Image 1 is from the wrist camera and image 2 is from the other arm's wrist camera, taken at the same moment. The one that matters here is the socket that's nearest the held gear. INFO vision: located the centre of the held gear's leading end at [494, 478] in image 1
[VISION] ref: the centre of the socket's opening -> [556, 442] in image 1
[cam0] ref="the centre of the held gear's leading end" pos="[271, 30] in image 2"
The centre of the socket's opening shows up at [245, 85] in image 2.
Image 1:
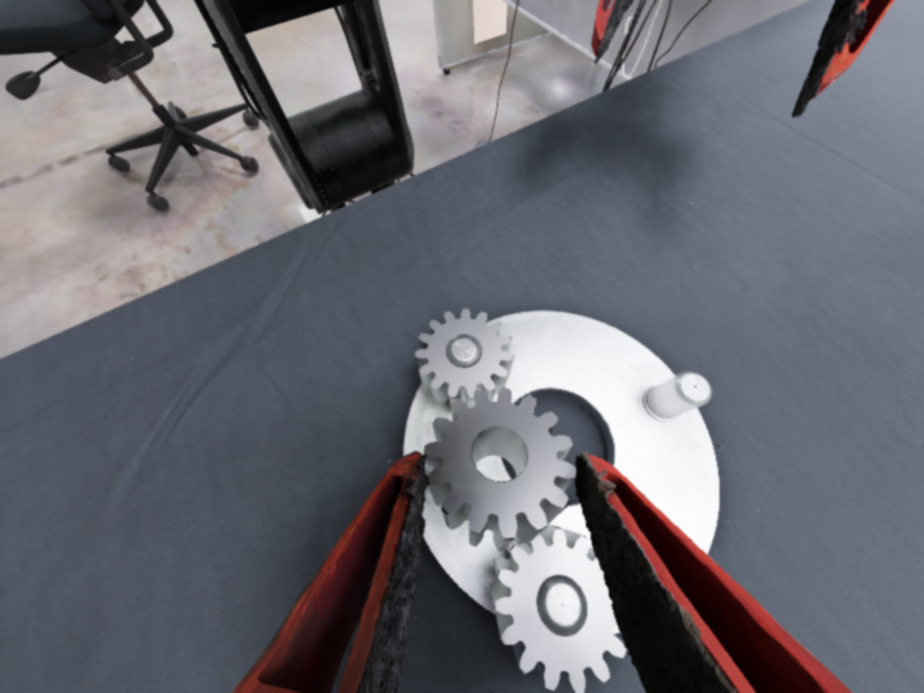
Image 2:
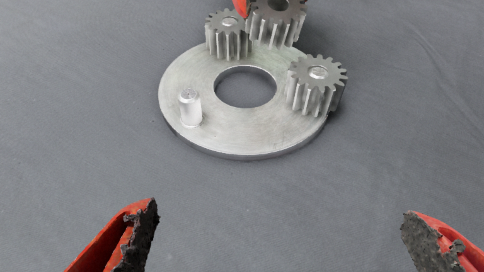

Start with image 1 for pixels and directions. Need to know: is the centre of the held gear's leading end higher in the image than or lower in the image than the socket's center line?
lower
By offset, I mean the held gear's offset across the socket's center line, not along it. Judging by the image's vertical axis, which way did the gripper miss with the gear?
Down
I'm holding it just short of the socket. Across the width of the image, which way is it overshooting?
To the left.
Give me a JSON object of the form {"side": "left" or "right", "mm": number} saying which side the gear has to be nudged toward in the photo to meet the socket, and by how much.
{"side": "right", "mm": 30.4}
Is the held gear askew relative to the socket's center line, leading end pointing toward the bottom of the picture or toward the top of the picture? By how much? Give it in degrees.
13° down
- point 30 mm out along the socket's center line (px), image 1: [575, 430]
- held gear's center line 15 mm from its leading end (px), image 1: [497, 464]
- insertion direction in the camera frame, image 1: [0.03, 0.42, 0.91]
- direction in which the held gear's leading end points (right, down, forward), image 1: [0.02, 0.60, 0.80]
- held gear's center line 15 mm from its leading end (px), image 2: [275, 14]
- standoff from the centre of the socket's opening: 32.1 mm
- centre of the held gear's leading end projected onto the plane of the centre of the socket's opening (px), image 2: [268, 63]
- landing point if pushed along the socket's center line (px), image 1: [489, 482]
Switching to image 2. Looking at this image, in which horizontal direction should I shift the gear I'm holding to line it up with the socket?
To the left.
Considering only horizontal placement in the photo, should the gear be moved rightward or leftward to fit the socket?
It should be moved leftward.
